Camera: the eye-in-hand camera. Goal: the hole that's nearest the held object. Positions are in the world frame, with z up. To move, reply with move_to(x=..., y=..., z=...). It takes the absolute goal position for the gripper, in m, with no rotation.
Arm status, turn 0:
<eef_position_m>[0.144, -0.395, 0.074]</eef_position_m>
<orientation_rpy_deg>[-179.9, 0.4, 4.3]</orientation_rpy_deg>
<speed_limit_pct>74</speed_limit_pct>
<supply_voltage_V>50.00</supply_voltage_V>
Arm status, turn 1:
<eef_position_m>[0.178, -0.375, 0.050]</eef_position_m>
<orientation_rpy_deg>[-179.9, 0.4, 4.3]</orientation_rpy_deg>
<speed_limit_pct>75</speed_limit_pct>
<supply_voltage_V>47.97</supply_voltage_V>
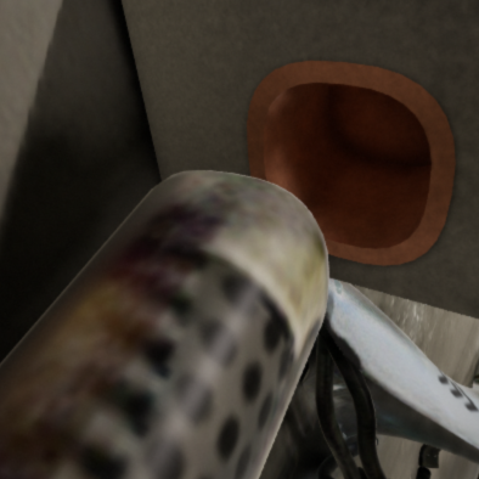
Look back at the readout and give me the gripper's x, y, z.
[0.178, -0.375, 0.050]
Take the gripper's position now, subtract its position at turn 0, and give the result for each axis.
[0.034, 0.020, -0.024]
